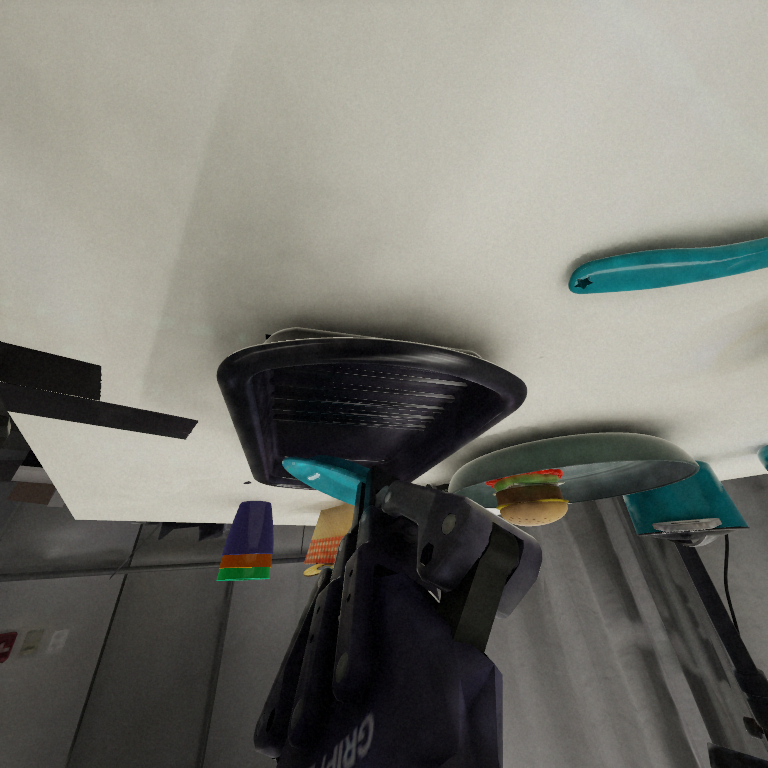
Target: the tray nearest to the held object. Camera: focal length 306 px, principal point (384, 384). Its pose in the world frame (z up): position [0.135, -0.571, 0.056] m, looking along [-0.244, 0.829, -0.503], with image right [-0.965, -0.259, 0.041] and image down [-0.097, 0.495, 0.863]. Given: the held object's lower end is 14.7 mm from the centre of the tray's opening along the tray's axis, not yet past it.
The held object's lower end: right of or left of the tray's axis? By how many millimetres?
Right, 0.5 mm
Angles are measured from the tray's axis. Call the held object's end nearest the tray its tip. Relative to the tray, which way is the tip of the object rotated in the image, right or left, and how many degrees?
Right, 21 degrees
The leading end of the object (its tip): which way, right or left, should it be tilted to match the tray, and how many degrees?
Left, 21°
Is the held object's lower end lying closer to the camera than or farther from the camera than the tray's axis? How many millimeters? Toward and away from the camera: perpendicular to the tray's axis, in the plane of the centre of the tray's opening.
Unclear from this view: probably between 1.0 mm closer and 10.0 mm farther. I'd look again from closer, or from another side.
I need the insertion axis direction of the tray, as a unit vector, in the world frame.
[0.00, 0.00, -1.00]
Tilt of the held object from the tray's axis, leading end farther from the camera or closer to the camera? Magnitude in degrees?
Farther, 1 degree
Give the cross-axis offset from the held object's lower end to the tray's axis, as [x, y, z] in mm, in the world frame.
[0.8, -1.7, 0.0]
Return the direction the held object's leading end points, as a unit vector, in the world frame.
[-0.36, -0.05, -0.93]
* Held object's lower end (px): (354, 475)
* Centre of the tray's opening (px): (353, 454)
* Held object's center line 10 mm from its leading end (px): (349, 489)
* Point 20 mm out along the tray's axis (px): (353, 482)
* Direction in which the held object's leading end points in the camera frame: [0.32, -0.79, 0.52]
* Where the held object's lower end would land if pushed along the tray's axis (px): (354, 455)
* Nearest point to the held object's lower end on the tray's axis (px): (353, 475)
